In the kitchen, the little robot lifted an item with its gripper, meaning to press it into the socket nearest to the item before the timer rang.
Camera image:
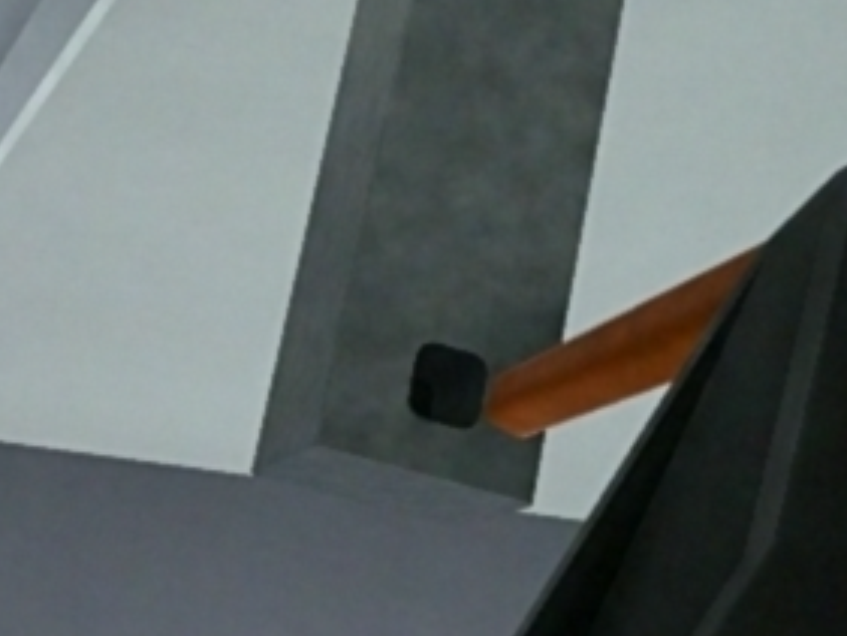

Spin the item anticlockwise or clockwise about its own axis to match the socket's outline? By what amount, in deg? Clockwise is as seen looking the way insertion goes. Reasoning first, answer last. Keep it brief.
Across its leading end, its midline runs from (487, 392) to (534, 419)
Matched to the socket, that would run from (485, 398) to (536, 413)
So it's rolled about 14° clockwise
Answer: anticlockwise, 14°

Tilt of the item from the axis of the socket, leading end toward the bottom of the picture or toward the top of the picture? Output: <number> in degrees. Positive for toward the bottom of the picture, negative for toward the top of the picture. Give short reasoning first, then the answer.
Leading end at (511, 406)
20 mm back along its center line: (638, 350)
If it were straight, that would be at (636, 356)
The difference has a component of 5.1 px toward the top of the picture
At about 15.63 px/mm, that's 5.1 / 15.63 = 0.3 mm
Its tail end leans asin(0.3 / 20) = 1° that way, so its leading end points toward the bottom of the picture
Answer: +1

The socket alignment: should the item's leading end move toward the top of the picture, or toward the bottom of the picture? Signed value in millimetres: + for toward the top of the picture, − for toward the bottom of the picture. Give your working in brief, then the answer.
Leading end at (511, 406), socket at (448, 385)
Gap along the axis ≈ 13.3 mm
Pushed straight in, it lands at (440, 433)
Its miss has a component of 41.9 px toward the bottom of the picture
Scale that way ≈ 13.14 px/mm
Offset = 41.9 / 13.14 = 3.2 mm
Answer: +3.2

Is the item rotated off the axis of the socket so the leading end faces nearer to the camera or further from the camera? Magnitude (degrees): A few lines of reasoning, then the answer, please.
If it were straight, the item would be seen about 26° from end-on
It's seen about 27° from end-on
Its tail end leans 27 - 26 = 1° further from the camera, so its leading end points nearer to the camera
Answer: nearer, 1°

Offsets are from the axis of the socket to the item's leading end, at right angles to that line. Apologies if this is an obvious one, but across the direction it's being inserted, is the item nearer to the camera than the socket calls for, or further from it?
nearer

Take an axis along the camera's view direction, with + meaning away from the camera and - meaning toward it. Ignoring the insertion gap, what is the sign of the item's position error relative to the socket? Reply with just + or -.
-

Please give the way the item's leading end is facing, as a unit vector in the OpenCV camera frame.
[-0.44, 0.28, 0.85]

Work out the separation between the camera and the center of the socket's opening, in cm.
18.6 cm

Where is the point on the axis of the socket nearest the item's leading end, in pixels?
(518, 354)
